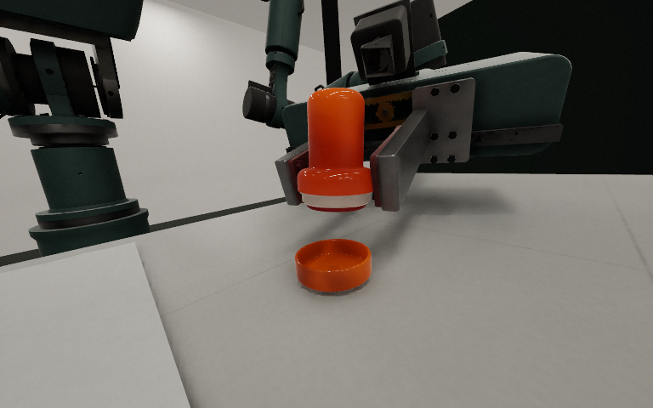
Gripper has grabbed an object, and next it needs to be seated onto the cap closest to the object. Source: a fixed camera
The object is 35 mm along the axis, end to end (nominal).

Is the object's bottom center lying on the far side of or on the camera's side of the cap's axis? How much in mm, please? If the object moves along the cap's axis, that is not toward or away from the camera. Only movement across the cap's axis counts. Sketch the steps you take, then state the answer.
Bottom at (336, 204), cap at (332, 252)
Gap along the axis ≈ 14.9 mm
Pushed straight on, it lands at (338, 245)
Its miss has a component of 6.1 px away from the camera
Scale that way ≈ 1.17 px/mm
Offset = 6.1 / 1.17 = 5.2 mm
So: Far side, 5.2 mm
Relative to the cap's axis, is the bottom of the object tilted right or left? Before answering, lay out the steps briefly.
Bottom at (336, 204)
30 mm back along its center line: (335, 111)
If it were straight, that would be at (330, 111)
The difference has a component of 5.6 px right
At about 3.19 px/mm, that's 5.6 / 3.19 = 1.8 mm
Its top leans asin(1.8 / 30) = 3° that way, so its bottom points left
So: Left
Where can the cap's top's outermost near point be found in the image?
(333, 271)
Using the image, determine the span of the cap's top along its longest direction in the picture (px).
77 px
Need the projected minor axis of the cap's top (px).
32 px
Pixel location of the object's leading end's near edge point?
(337, 212)
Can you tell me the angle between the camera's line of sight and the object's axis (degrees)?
77°
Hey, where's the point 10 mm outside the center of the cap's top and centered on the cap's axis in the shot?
(330, 223)
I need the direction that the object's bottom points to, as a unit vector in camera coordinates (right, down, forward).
[0.01, 0.98, 0.21]
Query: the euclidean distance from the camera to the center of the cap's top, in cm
7.8 cm
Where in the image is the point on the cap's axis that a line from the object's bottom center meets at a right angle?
(329, 208)
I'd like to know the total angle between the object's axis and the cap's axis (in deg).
3°
